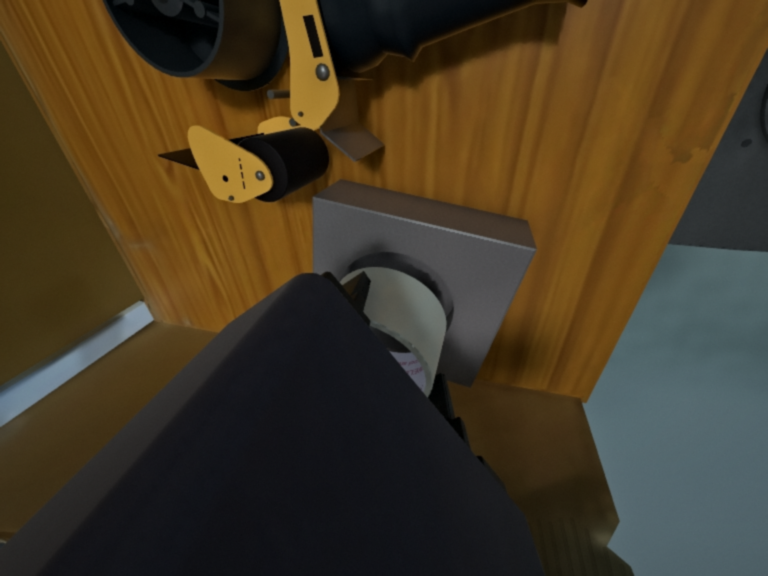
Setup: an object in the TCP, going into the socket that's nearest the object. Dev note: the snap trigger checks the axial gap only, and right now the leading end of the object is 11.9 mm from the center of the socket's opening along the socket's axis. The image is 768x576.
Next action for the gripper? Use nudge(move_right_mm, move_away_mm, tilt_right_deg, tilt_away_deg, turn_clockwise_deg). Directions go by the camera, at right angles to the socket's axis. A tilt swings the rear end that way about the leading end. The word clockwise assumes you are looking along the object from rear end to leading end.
nudge(0.7, -0.8, 2, -5, 0)

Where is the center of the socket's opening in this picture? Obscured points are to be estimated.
(393, 305)

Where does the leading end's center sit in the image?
(387, 315)

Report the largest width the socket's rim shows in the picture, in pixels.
120 px

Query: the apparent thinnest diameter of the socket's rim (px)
93 px

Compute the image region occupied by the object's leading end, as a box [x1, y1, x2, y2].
[334, 266, 446, 356]

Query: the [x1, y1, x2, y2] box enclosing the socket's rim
[337, 252, 453, 350]

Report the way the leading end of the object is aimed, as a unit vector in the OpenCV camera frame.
[0.32, -0.59, 0.74]

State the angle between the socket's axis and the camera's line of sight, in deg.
39°
